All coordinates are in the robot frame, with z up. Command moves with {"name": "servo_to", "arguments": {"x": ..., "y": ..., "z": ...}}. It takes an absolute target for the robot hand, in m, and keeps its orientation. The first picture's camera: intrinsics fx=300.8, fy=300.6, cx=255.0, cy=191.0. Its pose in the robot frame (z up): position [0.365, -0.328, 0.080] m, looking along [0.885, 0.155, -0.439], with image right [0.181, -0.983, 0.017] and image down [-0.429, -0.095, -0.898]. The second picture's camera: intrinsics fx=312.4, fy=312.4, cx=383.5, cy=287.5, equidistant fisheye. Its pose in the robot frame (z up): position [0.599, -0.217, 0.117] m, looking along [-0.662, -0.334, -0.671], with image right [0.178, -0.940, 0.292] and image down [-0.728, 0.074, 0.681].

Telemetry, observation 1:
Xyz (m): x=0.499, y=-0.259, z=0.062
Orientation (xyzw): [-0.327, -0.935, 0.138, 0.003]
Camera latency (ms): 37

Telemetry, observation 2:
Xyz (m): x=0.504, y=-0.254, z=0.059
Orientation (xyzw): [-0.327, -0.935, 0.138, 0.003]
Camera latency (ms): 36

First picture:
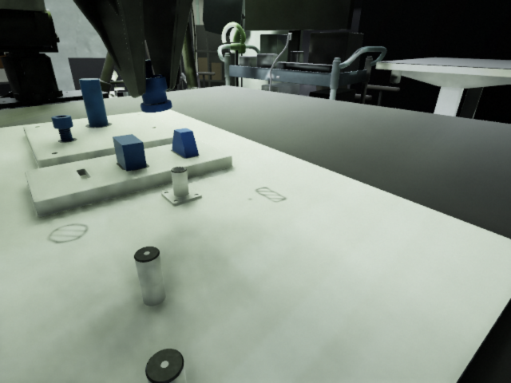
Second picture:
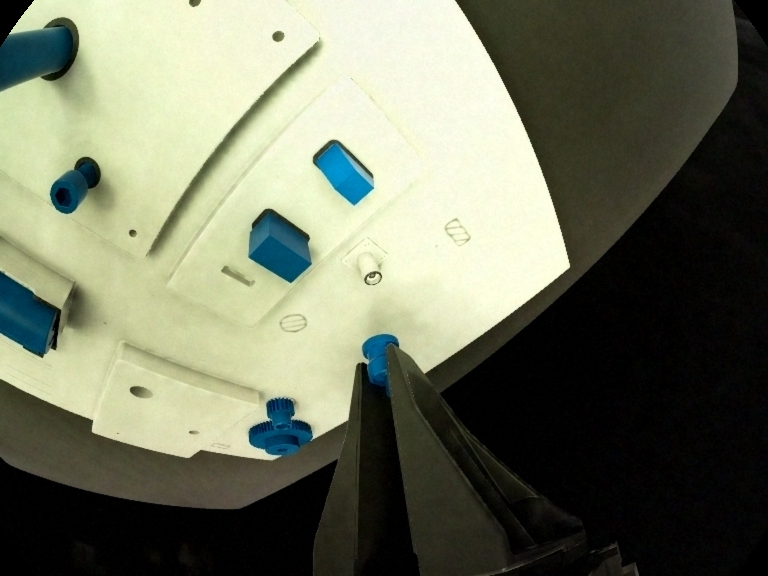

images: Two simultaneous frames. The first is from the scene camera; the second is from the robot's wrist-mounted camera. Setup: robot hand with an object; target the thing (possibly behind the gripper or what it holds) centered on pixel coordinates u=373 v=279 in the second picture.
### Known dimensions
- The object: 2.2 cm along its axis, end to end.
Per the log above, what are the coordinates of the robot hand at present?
x=0.504, y=-0.254, z=0.059
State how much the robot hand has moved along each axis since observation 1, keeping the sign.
x=0.005, y=0.005, z=-0.003
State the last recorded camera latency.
36 ms
